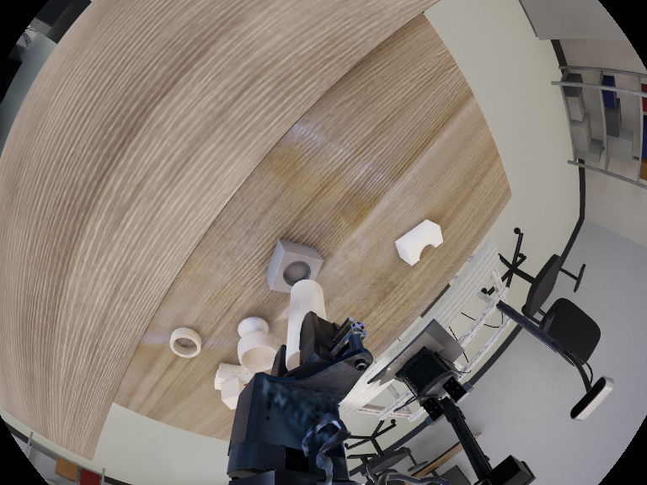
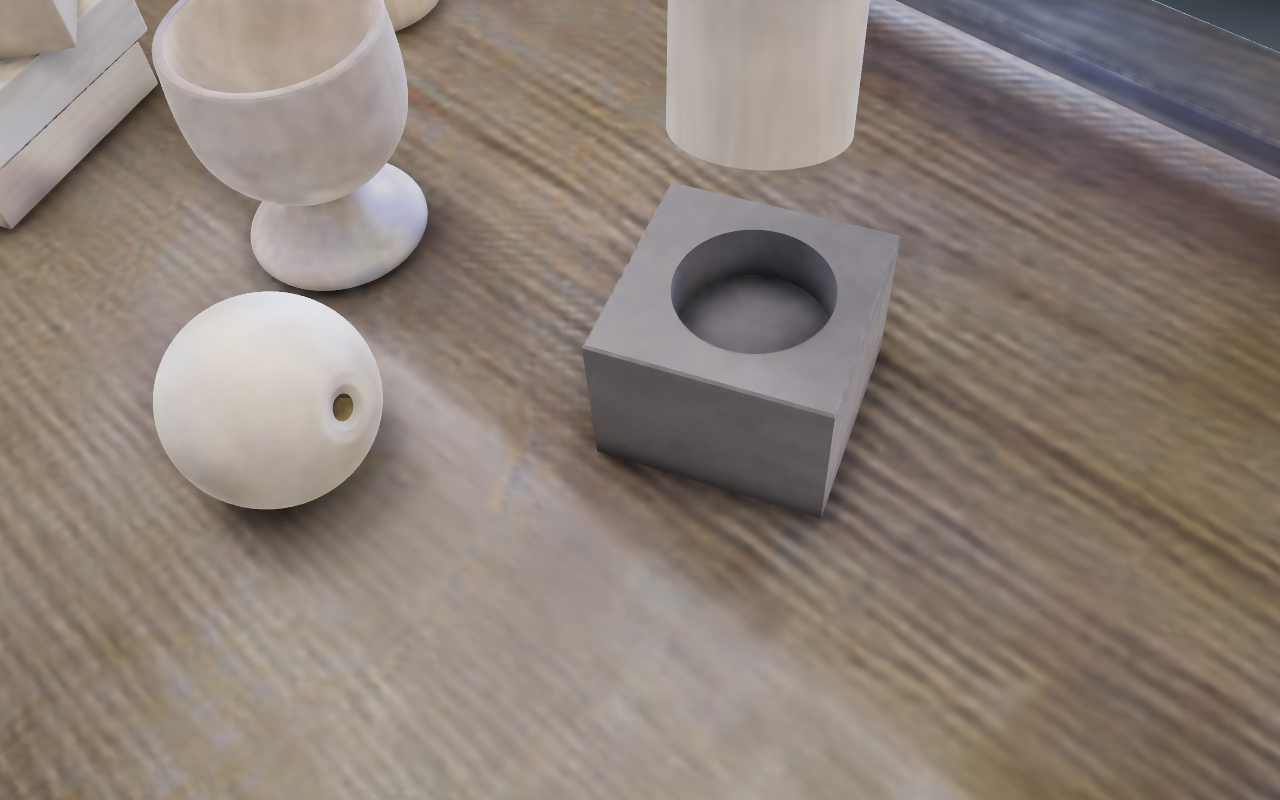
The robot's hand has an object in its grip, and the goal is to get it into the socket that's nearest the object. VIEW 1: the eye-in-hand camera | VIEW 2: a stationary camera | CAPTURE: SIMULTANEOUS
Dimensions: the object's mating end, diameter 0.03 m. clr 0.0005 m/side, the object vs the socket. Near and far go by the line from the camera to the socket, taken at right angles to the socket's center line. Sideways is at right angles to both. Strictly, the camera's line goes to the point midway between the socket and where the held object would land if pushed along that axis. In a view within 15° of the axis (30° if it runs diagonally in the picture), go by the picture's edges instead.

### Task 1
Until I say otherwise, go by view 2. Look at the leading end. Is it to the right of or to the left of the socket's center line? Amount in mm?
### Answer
left, 0.1 mm
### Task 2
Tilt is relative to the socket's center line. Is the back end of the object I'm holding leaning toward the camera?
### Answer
No.
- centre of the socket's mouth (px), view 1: [297, 274]
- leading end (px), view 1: [306, 293]
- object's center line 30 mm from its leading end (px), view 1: [307, 311]
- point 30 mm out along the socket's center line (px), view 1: [304, 288]
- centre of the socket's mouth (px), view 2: [753, 289]
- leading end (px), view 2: [759, 127]
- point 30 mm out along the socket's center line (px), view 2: [758, 168]
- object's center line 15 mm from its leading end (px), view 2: [765, 36]
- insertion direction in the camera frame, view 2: [0.05, 0.59, 0.80]
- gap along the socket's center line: 38.3 mm
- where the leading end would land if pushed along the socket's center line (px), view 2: [753, 287]
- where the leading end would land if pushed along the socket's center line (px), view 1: [296, 274]
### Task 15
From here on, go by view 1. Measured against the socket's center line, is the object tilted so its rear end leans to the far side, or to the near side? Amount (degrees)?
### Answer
near side, 9 degrees
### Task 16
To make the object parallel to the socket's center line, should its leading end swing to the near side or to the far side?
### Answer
near side
